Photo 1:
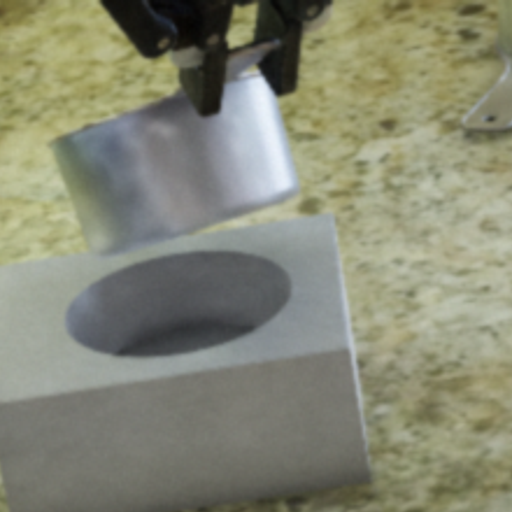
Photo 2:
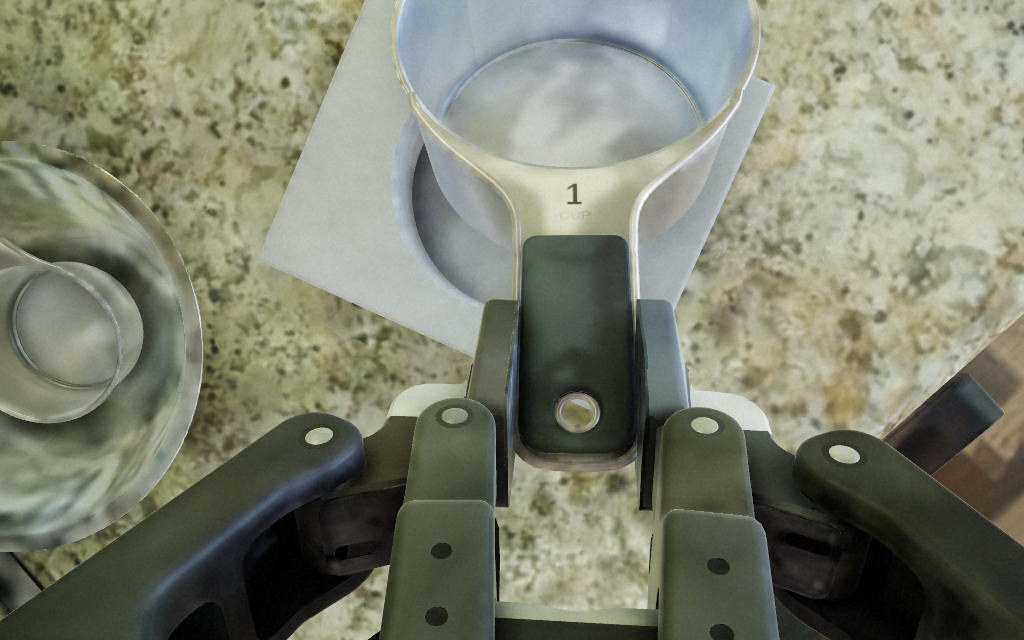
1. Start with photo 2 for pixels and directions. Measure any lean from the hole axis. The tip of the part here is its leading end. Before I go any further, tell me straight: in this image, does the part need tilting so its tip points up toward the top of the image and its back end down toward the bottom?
Yes
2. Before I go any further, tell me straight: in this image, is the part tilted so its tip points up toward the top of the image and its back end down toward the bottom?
No
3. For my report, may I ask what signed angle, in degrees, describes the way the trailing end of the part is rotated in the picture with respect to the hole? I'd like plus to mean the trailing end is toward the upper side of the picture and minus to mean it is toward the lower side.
+27°
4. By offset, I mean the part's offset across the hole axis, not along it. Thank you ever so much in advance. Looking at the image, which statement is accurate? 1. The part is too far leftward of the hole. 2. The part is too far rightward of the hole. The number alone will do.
2
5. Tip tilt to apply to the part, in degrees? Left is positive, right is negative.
-2°
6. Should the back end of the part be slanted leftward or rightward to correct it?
It should be slanted leftward.
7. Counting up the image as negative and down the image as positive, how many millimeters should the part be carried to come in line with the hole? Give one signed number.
+8 mm
